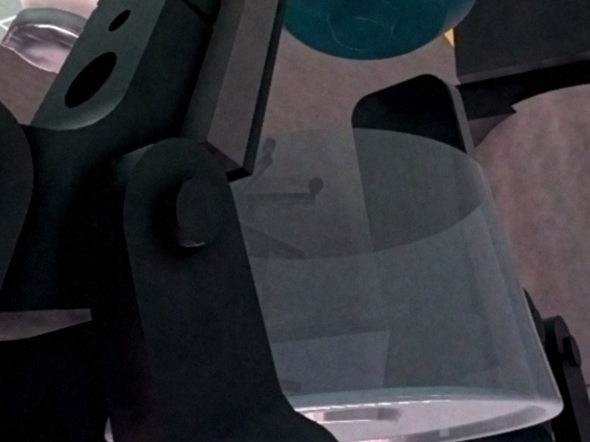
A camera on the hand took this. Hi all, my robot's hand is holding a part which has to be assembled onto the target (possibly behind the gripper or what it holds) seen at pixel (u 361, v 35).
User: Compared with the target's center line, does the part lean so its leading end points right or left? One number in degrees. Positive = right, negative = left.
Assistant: -5

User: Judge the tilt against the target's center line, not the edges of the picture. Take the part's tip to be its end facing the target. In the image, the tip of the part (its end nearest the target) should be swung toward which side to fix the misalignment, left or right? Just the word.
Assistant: right

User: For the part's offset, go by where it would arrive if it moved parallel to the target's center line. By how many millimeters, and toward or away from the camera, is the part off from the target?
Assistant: 3 mm away from the camera.

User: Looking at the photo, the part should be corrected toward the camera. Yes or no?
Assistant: Yes

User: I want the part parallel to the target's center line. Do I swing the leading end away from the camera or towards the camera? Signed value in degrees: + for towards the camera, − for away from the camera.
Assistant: 1

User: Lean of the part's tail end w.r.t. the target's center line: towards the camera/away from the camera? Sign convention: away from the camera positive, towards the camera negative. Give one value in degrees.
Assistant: -1

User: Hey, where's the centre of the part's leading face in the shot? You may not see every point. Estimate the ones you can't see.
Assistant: (323, 205)

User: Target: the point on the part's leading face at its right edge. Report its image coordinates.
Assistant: (485, 196)

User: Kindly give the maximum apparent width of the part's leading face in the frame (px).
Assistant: 340 px

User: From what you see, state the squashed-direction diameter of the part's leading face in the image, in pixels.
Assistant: 130 px

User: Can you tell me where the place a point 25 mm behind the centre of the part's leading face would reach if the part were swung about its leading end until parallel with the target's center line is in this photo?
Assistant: (306, 426)

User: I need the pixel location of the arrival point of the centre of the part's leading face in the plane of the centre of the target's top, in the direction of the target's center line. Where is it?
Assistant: (336, 43)
